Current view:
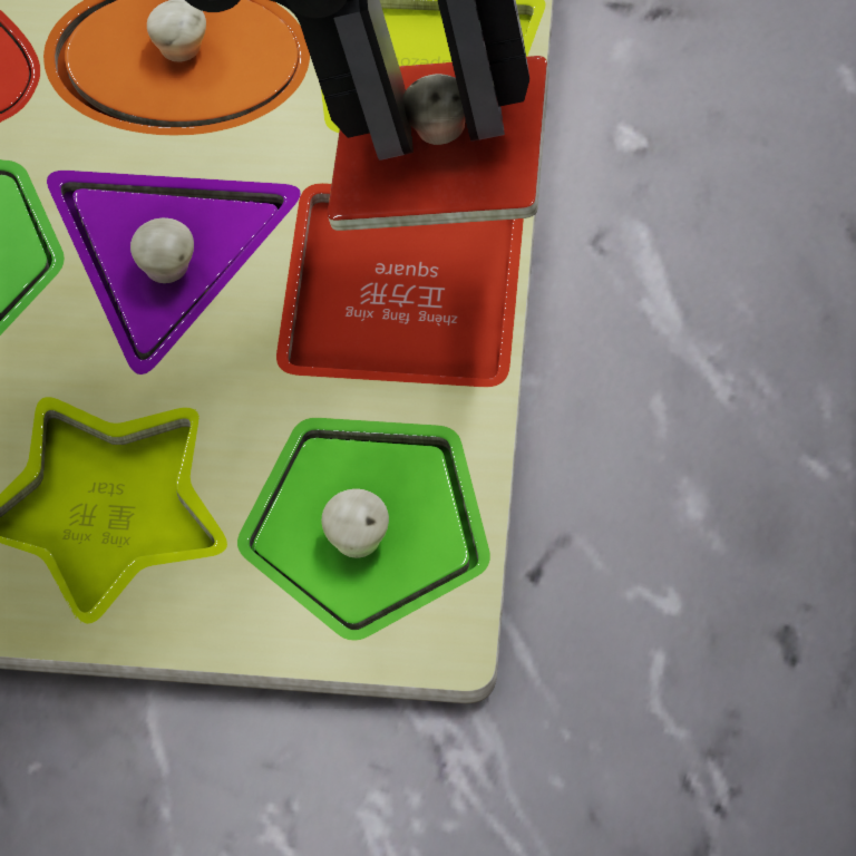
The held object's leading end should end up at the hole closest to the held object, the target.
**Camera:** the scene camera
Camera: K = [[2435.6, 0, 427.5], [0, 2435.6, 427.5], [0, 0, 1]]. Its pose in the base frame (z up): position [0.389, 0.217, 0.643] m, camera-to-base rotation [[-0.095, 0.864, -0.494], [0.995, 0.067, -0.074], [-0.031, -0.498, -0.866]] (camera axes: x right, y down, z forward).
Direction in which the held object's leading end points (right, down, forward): [0.19, 0.60, 0.78]
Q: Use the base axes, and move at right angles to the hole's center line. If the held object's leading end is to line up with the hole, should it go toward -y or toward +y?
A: -y
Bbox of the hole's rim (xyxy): [285, 190, 515, 379]
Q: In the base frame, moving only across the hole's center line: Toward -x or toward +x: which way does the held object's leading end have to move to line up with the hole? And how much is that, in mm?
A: +x, 9.0 mm
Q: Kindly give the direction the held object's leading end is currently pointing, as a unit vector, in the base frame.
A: [0.12, 0.17, -0.98]
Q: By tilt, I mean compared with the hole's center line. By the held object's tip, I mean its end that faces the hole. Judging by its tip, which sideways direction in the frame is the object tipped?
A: Right
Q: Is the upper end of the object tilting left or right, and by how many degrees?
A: Left, 9 degrees
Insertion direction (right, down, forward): [0.03, 0.50, 0.87]
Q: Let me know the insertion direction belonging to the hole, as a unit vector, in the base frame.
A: [0.00, 0.00, -1.00]
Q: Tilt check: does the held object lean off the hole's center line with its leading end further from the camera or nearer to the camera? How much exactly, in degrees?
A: Nearer, 8°
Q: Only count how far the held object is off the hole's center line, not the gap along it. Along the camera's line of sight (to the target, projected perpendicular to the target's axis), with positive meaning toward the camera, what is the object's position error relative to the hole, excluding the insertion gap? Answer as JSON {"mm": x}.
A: {"mm": -7.7}
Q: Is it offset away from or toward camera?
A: Away
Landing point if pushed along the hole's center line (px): [446, 250]
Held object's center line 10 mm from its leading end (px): [432, 112]
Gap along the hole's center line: 36.6 mm
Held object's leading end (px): [441, 147]
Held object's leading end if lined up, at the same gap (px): [394, 181]
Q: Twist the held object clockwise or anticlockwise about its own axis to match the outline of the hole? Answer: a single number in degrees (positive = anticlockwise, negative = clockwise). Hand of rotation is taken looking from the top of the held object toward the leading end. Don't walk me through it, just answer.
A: -1
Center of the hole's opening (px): [402, 282]
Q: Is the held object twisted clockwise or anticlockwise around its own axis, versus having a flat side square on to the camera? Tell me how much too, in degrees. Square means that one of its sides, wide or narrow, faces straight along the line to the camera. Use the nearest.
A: Clockwise, 16°
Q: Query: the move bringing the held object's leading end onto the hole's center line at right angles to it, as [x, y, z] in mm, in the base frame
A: [9.0, -8.5, 0.0]
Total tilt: 12°
